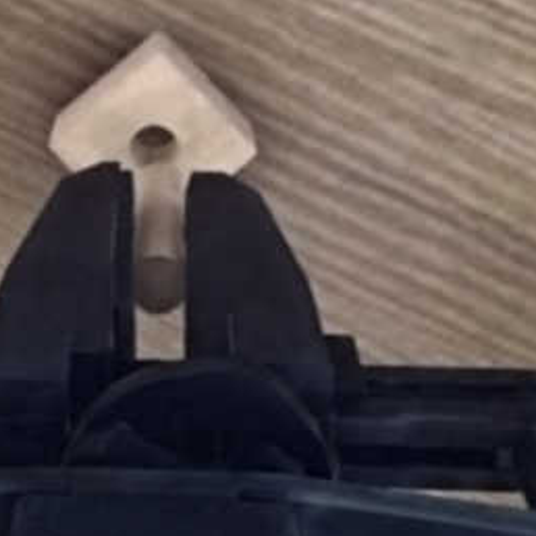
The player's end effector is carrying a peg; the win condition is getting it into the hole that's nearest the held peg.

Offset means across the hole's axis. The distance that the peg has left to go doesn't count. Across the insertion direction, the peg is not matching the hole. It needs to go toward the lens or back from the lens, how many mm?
Toward the lens, 3.1 mm.
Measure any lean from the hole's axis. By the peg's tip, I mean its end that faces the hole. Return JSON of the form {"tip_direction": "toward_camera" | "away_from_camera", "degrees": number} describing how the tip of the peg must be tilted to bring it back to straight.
{"tip_direction": "toward_camera", "degrees": 5}
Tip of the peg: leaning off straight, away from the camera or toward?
Away
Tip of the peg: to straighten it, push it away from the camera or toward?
Toward
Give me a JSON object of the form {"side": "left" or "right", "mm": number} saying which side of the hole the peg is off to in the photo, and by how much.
{"side": "right", "mm": 1.5}
